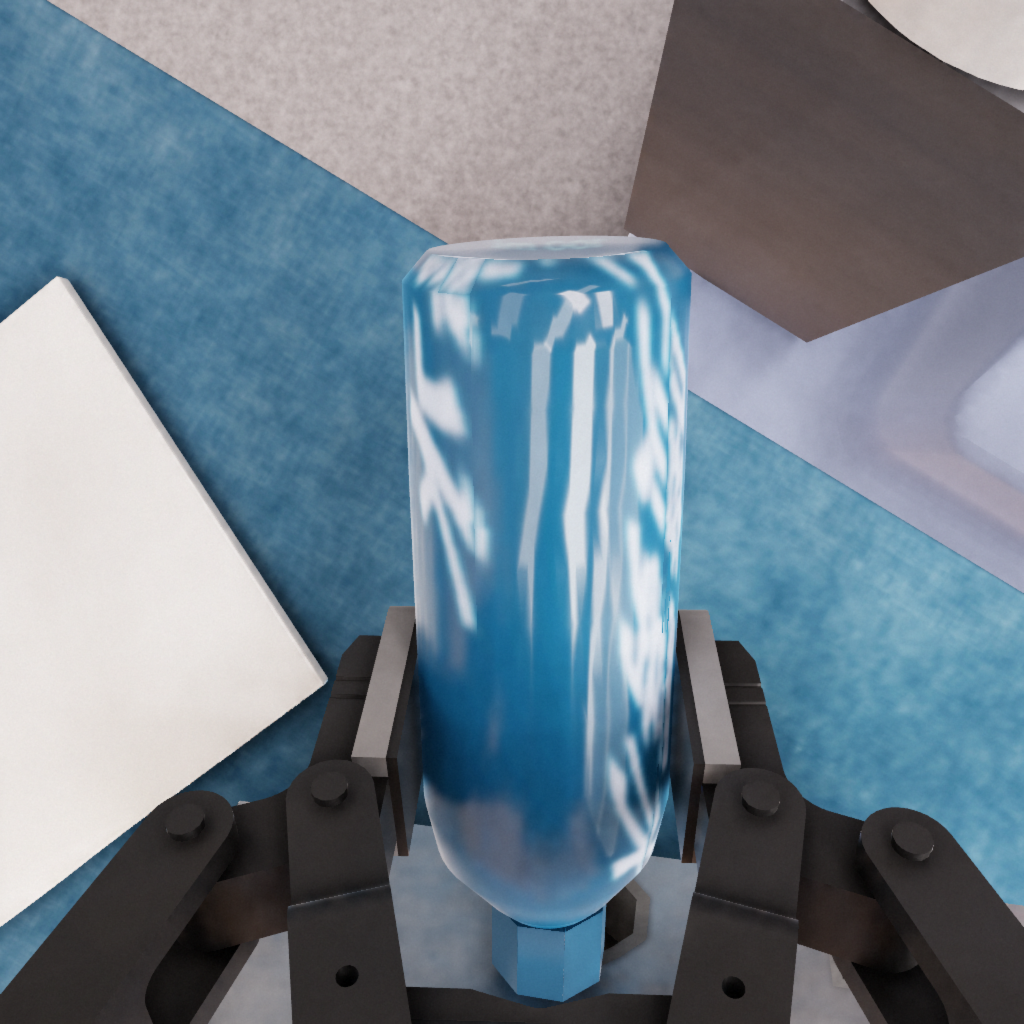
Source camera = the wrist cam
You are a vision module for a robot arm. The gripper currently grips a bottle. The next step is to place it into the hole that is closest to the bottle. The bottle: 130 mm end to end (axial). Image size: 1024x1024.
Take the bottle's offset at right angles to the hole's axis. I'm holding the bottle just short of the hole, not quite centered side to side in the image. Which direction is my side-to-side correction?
Rightward.
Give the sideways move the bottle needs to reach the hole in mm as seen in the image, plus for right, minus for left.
+6.2 mm
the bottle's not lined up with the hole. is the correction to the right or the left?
to the right
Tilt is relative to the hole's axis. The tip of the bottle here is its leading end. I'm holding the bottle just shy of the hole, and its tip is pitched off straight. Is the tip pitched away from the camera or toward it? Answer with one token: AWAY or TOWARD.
TOWARD
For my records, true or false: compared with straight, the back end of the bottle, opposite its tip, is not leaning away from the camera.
False
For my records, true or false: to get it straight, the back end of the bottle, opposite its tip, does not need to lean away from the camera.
True
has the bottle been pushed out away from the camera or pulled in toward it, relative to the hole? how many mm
pulled in toward the camera, 15.5 mm
